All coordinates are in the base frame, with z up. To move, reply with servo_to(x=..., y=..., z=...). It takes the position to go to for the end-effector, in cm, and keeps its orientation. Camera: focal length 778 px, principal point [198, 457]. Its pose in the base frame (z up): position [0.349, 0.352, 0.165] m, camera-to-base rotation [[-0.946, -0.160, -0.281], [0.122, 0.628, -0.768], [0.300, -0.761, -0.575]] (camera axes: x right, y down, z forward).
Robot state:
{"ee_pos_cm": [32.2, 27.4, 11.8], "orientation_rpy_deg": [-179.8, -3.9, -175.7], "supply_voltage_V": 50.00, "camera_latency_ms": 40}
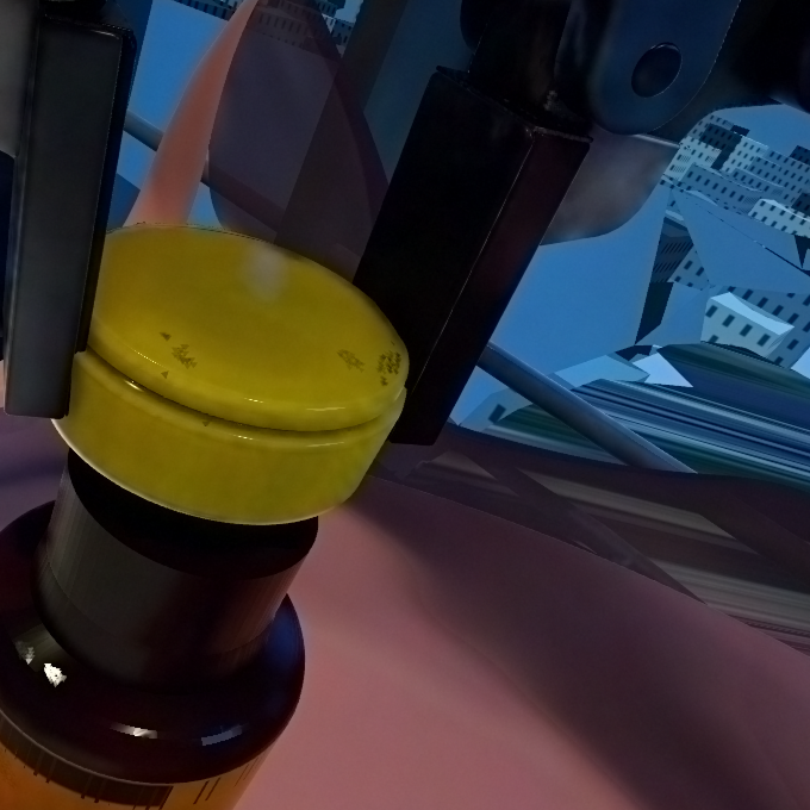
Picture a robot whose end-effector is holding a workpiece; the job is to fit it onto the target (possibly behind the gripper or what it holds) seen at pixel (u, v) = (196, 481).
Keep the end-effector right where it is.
servo_to(x=32.2, y=27.4, z=11.8)

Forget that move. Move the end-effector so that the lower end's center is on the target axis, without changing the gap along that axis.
servo_to(x=32.2, y=27.9, z=11.8)
